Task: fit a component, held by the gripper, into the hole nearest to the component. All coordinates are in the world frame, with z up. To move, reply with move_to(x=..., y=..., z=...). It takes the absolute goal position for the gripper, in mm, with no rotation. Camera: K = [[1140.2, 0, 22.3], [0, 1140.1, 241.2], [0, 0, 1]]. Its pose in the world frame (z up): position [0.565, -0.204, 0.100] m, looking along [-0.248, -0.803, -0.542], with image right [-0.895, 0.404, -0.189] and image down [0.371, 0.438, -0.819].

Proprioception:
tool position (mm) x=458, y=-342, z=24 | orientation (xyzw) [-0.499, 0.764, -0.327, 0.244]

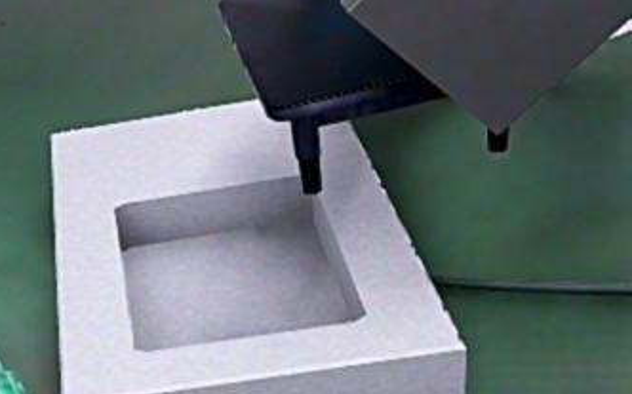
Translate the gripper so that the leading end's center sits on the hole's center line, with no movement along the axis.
move_to(x=483, y=-351, z=24)
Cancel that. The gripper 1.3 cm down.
move_to(x=458, y=-342, z=11)
